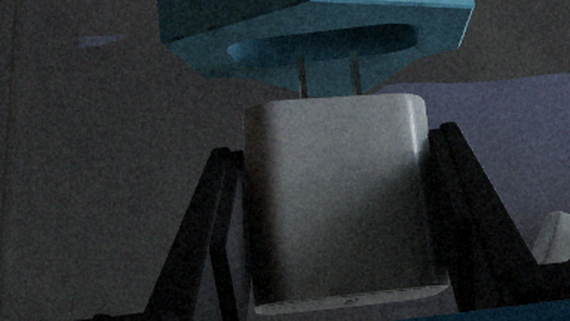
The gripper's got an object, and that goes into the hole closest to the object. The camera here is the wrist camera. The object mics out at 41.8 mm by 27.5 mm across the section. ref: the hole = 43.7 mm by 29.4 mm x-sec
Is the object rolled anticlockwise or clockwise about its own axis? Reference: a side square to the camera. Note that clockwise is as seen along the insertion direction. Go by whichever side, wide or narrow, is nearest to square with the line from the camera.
Clockwise
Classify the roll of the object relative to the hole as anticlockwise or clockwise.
Clockwise
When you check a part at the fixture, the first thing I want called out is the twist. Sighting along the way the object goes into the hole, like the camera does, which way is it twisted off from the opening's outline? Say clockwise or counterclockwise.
clockwise
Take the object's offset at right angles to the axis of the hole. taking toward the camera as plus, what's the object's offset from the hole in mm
-6 mm
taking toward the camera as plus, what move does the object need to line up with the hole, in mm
+6 mm
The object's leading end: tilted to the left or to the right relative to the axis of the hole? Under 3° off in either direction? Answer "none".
none
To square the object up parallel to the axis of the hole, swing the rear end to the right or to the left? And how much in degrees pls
0°
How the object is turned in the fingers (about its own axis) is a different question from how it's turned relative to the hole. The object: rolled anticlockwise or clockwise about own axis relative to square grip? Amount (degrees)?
8° clockwise
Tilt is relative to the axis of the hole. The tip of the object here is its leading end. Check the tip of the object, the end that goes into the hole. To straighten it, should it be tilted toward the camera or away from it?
Toward the camera
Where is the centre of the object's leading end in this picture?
[326, 53]
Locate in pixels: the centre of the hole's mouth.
[325, 46]
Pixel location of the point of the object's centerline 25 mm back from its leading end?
[336, 153]
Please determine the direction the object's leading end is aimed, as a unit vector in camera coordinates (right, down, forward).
[-0.12, -0.94, 0.31]
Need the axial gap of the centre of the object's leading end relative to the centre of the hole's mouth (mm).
0
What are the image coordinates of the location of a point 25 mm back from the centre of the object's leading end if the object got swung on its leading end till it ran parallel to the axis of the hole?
[337, 156]
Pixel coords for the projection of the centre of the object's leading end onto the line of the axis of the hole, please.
[325, 47]
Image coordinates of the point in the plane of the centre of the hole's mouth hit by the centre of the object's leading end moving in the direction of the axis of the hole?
[326, 52]
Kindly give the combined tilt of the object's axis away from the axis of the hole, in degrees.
9
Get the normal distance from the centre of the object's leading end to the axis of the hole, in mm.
6
